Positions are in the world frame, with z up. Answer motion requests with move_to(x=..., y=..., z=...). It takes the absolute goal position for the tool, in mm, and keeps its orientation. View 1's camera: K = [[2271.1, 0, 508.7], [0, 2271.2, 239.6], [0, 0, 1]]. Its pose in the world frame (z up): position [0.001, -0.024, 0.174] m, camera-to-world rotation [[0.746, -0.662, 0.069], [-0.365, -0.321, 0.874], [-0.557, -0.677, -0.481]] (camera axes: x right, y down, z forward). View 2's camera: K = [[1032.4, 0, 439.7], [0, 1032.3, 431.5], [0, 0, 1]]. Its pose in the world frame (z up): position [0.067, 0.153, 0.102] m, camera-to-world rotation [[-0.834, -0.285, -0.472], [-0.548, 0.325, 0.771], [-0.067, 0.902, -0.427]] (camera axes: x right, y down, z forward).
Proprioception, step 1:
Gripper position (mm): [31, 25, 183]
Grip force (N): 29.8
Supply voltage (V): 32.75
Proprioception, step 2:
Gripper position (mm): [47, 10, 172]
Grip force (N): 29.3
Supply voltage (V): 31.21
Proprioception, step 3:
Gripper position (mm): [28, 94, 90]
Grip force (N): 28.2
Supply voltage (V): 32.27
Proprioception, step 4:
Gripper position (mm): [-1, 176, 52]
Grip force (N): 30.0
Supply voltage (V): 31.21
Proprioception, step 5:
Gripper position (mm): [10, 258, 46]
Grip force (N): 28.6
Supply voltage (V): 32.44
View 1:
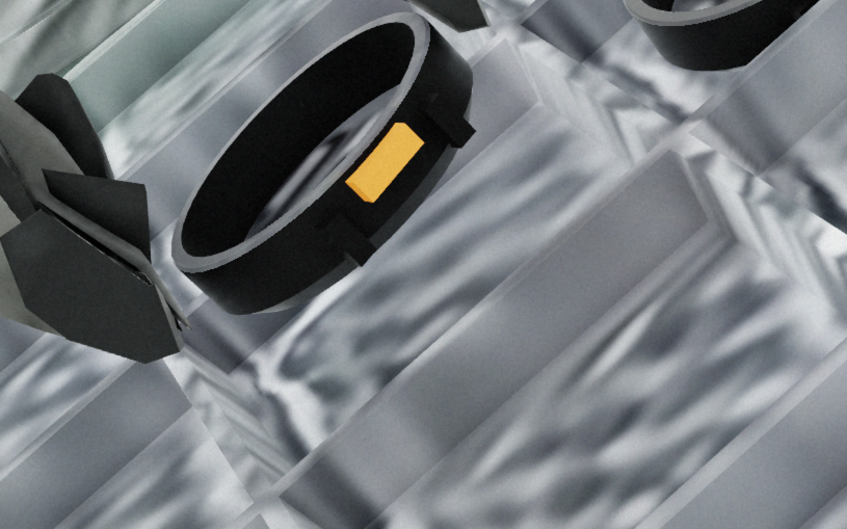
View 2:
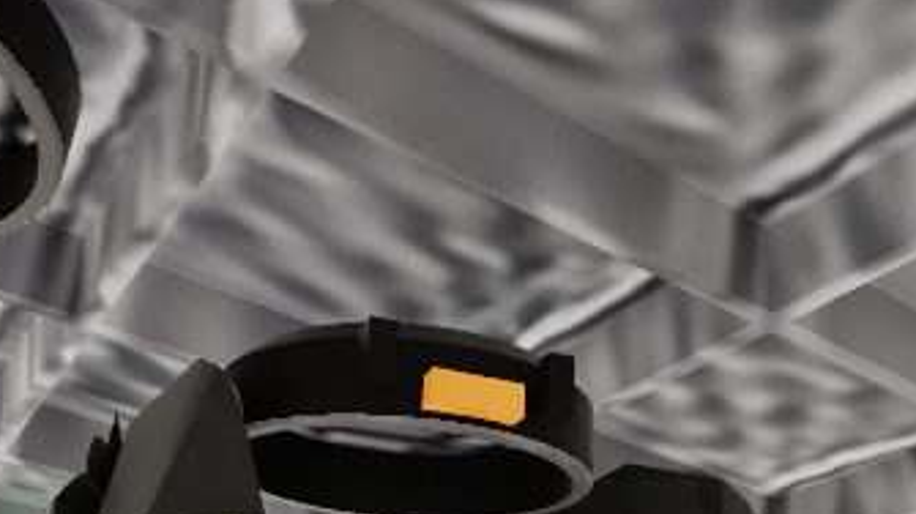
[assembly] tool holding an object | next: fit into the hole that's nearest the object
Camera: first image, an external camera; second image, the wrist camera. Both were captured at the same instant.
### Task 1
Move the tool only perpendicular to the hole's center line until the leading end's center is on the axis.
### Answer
move_to(x=10, y=258, z=46)

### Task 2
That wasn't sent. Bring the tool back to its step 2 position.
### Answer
move_to(x=47, y=10, z=172)

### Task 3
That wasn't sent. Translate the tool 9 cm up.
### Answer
move_to(x=10, y=258, z=136)
